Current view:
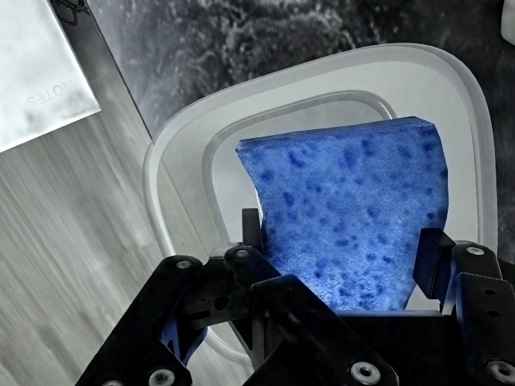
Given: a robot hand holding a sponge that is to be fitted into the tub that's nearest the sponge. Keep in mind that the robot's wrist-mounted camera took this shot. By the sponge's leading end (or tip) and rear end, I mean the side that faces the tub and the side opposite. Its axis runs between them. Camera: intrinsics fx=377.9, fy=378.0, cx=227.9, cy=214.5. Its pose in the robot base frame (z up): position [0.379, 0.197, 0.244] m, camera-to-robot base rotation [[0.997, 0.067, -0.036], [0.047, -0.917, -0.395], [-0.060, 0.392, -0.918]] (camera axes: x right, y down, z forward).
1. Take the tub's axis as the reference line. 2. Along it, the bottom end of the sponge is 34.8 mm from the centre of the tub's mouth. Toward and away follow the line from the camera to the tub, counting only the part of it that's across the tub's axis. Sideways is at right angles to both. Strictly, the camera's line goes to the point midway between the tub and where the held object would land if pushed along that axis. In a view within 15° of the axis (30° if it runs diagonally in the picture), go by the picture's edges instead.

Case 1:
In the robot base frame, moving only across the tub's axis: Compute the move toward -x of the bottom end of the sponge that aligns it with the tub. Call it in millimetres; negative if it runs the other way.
-3.6

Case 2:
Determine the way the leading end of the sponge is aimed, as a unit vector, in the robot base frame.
[0.00, 0.01, -1.00]

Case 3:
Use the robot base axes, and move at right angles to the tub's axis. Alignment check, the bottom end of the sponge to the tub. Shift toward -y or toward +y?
-y

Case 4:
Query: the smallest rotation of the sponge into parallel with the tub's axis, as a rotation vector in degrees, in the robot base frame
[-1, 0, 0]

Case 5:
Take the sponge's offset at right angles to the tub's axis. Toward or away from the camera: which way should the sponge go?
Away from the camera

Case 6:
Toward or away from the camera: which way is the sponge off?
Toward the camera

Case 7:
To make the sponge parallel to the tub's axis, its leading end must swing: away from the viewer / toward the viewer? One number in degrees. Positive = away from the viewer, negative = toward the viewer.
1

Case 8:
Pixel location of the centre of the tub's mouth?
[320, 234]

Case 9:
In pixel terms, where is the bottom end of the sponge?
[327, 253]

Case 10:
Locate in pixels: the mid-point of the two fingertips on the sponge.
[323, 224]

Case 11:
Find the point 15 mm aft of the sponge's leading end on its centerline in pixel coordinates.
[333, 271]

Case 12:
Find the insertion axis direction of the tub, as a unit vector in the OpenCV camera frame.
[0.06, -0.39, 0.92]

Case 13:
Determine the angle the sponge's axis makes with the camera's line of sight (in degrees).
31 deg

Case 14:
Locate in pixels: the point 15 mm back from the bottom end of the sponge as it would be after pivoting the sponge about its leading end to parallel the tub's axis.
[333, 270]

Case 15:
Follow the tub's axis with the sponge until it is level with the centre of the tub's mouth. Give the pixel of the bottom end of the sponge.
[315, 222]

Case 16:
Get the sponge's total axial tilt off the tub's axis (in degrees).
1 deg
